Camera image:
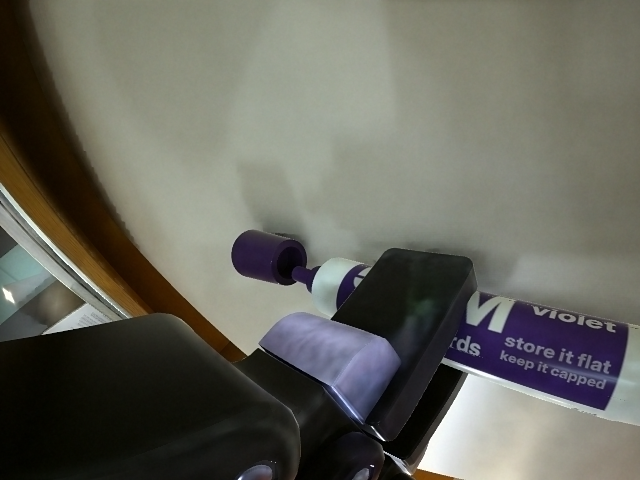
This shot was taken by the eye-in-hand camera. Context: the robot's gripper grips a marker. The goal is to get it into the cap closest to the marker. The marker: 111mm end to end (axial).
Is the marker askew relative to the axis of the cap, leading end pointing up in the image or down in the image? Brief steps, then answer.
Leading end at [294, 272]
50 mm back along its center line: [426, 316]
If it were straight, that would be at [433, 307]
The difference has a component of 10.4 px down in the image
At about 4.33 px/mm, that's 10.4 / 4.33 = 2.4 mm
Its tail end leans asin(2.4 / 50) = 3° that way, so its leading end points up in the image
Answer: up
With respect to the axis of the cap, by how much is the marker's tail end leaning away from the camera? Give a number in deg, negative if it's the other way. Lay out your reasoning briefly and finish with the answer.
If it were straight, the marker would be seen about 42° from end-on
It's seen about 39° from end-on
Its tail end leans 42 - 39 = 3° closer to the camera, so its leading end points farther from the camera
Answer: -3
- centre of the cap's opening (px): [290, 262]
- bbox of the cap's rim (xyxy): [276, 246, 302, 279]
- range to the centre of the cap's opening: 10.8 cm
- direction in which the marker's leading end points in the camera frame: [-0.65, -0.13, 0.75]
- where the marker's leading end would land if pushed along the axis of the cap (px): [289, 270]
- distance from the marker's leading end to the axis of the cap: 2.7 mm
